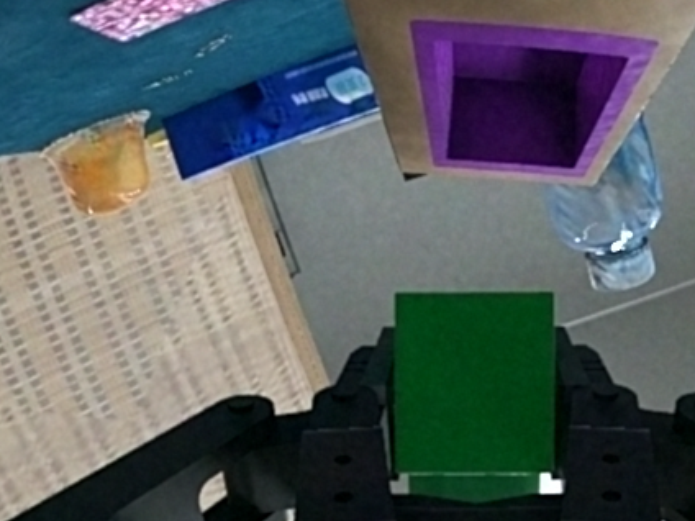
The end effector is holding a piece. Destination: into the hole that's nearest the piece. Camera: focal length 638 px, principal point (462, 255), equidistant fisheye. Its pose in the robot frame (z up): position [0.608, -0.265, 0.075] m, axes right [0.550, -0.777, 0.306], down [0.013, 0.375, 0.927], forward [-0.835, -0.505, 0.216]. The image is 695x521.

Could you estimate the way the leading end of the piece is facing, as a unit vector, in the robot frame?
[-0.08, -0.41, -0.91]
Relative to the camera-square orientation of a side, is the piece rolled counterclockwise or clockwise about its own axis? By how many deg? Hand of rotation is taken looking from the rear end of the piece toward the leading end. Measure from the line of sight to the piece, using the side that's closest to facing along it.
0°
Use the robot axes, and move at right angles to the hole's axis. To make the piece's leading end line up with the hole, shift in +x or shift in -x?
+x
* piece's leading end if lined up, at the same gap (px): (509, 288)
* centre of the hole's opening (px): (519, 117)
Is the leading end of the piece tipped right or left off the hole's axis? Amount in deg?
left, 4°
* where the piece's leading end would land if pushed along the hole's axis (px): (484, 140)
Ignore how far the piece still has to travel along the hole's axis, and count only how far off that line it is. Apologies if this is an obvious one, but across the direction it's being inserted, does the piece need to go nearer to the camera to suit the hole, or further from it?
nearer
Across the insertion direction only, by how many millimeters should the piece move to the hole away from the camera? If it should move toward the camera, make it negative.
-16.0 mm
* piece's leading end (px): (473, 294)
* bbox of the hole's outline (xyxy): [433, 40, 630, 169]
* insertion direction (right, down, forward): [0.07, -0.98, 0.18]
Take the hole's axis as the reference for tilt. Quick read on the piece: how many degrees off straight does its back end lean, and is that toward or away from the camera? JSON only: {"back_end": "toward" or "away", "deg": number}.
{"back_end": "away", "deg": 6}
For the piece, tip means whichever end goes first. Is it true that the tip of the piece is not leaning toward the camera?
No
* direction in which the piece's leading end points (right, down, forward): [0.00, -1.00, 0.08]
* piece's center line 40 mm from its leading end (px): (474, 459)
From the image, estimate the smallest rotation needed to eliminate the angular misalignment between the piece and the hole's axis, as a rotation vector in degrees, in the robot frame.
[-7, 2, 0]
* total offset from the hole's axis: 17.9 mm
